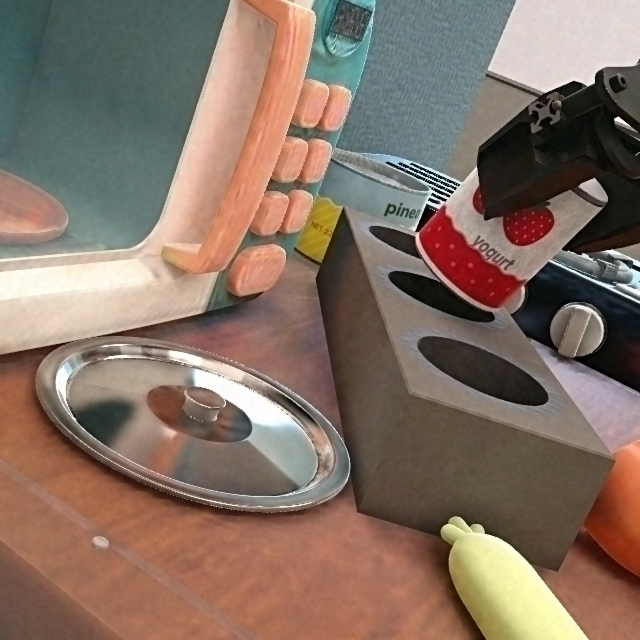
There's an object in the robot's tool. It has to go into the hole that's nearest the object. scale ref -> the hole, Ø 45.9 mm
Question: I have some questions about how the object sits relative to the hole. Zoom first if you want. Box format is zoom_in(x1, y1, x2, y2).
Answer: zoom_in(330, 140, 550, 360)
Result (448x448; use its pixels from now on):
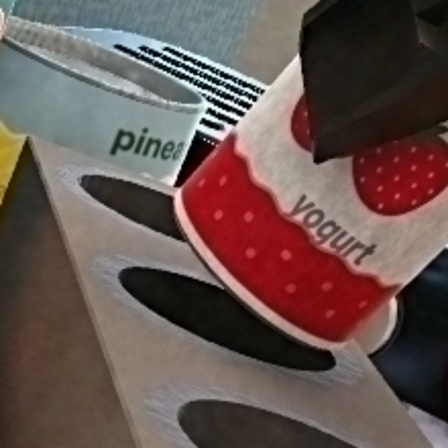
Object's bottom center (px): [258, 270]
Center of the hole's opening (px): [226, 317]
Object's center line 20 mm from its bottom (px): [327, 197]
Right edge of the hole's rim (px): [335, 363]
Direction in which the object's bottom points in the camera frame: [-0.59, 0.67, 0.44]
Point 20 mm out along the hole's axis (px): [266, 224]
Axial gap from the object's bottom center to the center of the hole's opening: 11.0 mm
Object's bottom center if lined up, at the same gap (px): [248, 267]
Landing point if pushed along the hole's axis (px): [236, 321]
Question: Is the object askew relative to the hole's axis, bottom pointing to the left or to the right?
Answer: Left
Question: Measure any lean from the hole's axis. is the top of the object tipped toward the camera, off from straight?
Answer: yes
